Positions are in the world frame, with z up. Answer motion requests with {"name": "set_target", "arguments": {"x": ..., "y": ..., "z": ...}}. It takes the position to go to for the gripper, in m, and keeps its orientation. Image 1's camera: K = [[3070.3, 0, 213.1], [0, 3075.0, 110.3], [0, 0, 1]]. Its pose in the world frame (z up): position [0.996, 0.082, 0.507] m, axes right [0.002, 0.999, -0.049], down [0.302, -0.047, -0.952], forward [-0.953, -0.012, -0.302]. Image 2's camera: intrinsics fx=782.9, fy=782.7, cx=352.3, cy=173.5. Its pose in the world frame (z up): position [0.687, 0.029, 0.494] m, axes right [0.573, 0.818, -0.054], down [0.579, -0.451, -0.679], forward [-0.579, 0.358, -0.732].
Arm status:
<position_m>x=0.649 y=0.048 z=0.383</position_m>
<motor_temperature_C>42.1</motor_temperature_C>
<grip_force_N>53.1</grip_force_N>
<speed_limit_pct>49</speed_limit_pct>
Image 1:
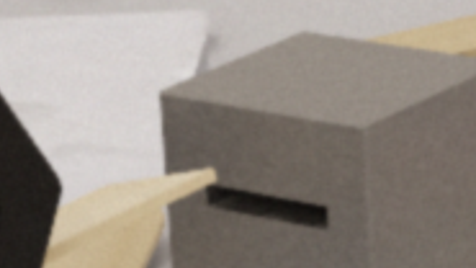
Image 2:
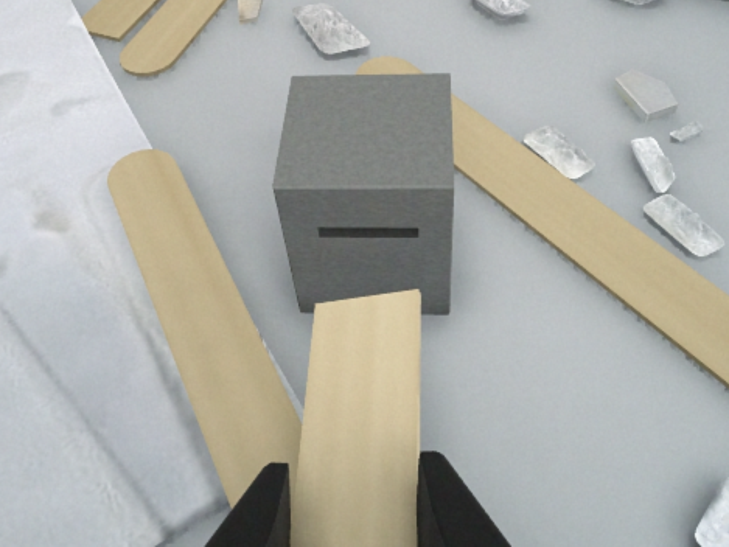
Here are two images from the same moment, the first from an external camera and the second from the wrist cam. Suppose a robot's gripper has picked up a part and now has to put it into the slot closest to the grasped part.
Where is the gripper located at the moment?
x=0.649 y=0.048 z=0.383

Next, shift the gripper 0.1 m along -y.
{"name": "set_target", "arguments": {"x": 0.649, "y": -0.052, "z": 0.383}}

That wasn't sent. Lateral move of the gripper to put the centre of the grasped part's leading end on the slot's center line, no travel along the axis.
{"name": "set_target", "arguments": {"x": 0.648, "y": 0.047, "z": 0.372}}
